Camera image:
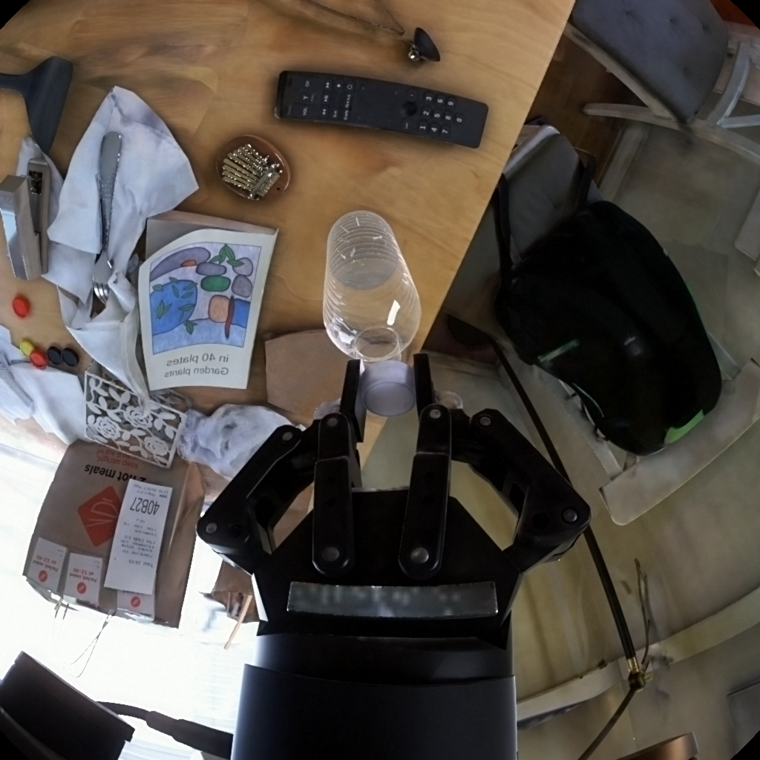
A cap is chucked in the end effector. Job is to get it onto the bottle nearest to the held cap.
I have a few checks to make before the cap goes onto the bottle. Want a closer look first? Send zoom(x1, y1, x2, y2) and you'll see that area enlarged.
zoom(330, 280, 450, 400)
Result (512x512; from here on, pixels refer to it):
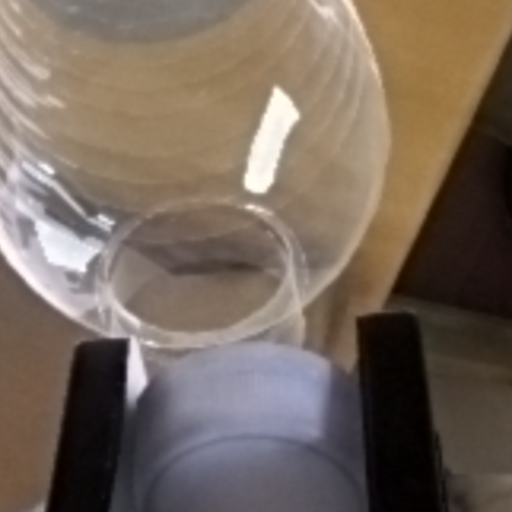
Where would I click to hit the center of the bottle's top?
x=202, y=290
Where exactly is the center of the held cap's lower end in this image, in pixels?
x=254, y=433
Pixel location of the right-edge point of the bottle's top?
x=309, y=272
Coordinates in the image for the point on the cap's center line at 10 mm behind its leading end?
x=253, y=498
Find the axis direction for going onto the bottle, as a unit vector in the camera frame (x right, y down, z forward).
[-0.10, -0.66, 0.74]
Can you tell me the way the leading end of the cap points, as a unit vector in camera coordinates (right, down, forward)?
[0.03, -0.70, 0.71]
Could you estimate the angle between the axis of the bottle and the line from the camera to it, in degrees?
37
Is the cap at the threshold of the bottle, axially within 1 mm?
No
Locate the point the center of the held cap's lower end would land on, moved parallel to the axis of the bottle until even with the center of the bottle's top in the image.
x=226, y=281
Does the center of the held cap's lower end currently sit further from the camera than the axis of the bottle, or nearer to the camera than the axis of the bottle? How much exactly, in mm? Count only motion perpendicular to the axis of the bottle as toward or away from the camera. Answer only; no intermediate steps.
0.7 mm nearer
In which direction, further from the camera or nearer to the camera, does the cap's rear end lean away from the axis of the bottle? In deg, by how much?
2° further
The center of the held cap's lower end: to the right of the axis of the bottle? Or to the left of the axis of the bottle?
Right
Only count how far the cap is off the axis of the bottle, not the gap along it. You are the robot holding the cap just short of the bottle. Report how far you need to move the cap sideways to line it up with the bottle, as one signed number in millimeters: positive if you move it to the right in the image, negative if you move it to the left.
-3.3 mm
